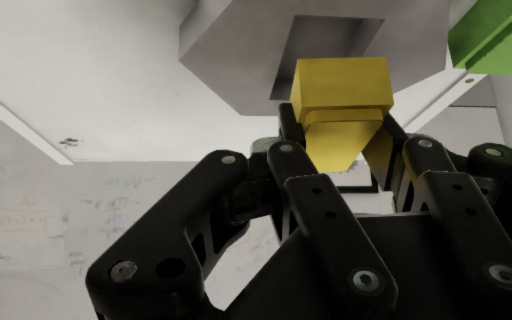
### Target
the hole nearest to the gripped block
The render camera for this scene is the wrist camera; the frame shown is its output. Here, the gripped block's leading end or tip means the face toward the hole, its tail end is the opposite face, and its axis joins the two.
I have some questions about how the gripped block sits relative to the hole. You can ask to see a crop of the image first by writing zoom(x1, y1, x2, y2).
zoom(200, 0, 440, 240)
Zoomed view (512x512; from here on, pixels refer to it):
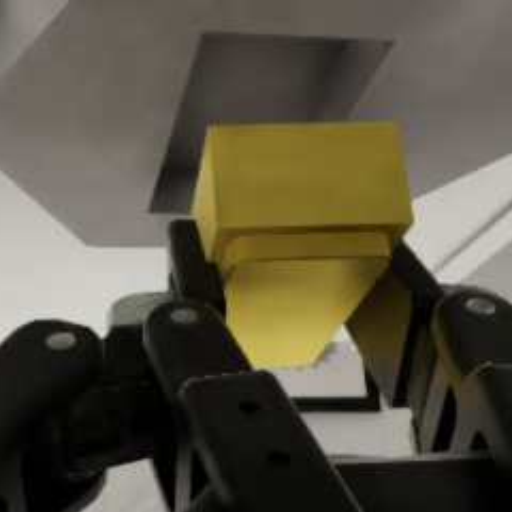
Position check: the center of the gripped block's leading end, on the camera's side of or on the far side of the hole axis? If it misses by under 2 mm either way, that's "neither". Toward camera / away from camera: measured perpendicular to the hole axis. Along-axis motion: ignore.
camera's side
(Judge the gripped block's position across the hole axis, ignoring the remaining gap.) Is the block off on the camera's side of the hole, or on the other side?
the camera's side
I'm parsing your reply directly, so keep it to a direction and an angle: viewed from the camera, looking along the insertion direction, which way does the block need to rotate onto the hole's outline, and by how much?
clockwise 6°
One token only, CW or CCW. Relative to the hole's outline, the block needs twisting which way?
CW
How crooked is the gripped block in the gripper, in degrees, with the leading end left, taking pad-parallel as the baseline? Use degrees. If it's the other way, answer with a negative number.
0
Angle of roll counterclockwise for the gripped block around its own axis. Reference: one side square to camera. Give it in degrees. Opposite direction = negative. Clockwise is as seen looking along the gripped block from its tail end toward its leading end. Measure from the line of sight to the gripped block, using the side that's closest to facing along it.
-13
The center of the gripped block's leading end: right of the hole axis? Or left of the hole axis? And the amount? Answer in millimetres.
2 mm right
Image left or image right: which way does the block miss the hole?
Image right
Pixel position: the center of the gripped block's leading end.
[267, 214]
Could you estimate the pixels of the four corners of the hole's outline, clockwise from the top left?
[201, 31], [396, 40], [283, 216], [147, 213]
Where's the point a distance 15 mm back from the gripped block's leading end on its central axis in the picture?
[275, 281]
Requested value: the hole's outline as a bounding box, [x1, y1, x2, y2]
[147, 31, 396, 216]
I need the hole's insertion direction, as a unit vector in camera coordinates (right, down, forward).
[-0.03, -0.95, 0.32]
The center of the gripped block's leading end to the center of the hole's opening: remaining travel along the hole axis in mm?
21 mm
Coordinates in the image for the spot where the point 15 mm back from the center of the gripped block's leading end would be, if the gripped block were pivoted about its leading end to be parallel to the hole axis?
[274, 282]
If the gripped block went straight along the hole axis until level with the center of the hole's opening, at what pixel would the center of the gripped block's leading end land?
[258, 126]
